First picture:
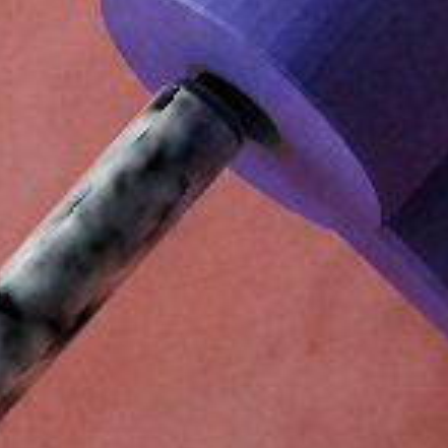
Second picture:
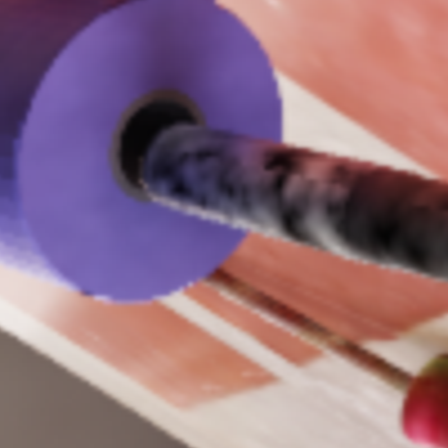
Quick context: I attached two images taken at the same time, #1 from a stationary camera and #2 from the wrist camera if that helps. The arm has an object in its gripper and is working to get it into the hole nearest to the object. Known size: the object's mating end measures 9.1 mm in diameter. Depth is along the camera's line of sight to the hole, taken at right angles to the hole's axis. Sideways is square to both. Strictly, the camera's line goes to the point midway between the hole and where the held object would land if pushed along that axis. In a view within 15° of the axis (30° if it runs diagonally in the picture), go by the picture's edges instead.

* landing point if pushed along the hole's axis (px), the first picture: [220, 97]
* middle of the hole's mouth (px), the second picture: [159, 145]
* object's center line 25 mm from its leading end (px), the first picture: [38, 302]
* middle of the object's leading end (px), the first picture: [212, 106]
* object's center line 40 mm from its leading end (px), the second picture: [395, 218]
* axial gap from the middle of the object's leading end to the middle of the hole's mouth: 0.001 m
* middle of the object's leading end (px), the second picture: [172, 163]
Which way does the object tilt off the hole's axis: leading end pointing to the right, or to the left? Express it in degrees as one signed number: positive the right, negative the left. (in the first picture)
0
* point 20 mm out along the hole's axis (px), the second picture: [263, 168]
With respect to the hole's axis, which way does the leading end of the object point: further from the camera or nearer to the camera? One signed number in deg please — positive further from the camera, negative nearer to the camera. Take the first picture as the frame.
1
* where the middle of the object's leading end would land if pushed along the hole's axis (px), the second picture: [166, 162]
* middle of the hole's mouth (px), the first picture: [238, 110]
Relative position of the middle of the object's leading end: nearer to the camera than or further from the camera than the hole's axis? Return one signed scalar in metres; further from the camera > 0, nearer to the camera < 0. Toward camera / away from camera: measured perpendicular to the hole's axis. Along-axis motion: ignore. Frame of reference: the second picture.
0.002
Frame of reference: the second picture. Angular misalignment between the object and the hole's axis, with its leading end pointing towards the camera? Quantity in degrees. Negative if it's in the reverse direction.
0
